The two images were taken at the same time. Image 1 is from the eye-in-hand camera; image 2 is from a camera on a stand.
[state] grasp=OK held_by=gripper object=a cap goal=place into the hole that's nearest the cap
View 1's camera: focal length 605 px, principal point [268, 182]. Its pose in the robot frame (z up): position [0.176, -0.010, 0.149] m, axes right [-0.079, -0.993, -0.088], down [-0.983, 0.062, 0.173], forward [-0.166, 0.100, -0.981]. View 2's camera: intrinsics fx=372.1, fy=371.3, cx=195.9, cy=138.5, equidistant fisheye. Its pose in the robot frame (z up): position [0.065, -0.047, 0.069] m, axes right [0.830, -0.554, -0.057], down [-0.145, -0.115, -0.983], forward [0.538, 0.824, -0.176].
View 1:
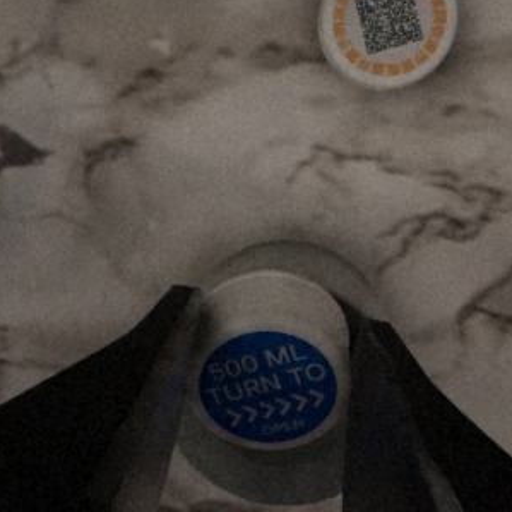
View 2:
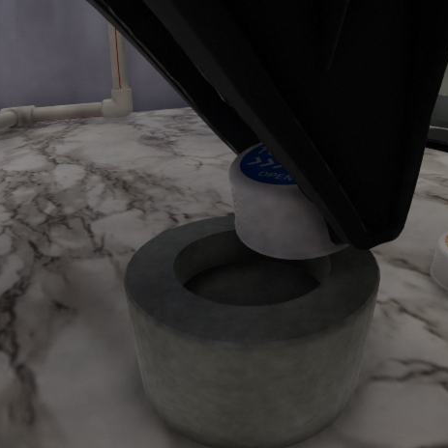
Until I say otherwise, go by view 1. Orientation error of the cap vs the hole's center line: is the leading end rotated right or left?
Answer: left
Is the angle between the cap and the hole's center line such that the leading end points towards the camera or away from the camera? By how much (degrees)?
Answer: 11 deg towards
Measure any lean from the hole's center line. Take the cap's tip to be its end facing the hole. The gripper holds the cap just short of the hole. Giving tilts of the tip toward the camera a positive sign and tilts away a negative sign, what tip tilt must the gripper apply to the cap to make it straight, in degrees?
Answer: -11°
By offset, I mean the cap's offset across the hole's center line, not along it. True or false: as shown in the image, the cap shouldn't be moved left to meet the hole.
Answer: True
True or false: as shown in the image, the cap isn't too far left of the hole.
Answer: False
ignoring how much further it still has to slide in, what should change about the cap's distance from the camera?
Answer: make it farther
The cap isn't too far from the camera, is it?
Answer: No, it isn't.
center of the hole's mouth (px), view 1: [278, 397]
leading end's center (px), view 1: [270, 337]
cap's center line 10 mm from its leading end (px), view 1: [268, 370]
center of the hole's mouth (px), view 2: [251, 260]
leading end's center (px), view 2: [303, 216]
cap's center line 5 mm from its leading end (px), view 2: [301, 197]
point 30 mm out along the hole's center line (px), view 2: [249, 113]
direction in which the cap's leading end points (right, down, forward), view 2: [0.21, 0.93, 0.32]
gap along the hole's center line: 5.1 mm
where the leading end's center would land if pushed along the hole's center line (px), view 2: [302, 236]
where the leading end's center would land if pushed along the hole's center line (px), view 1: [272, 327]
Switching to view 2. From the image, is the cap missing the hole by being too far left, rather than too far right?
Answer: No
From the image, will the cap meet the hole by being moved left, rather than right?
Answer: Yes
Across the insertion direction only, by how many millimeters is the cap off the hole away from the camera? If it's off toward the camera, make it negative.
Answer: +11.5 mm
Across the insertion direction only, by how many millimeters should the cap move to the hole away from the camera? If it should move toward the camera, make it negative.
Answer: -11.5 mm
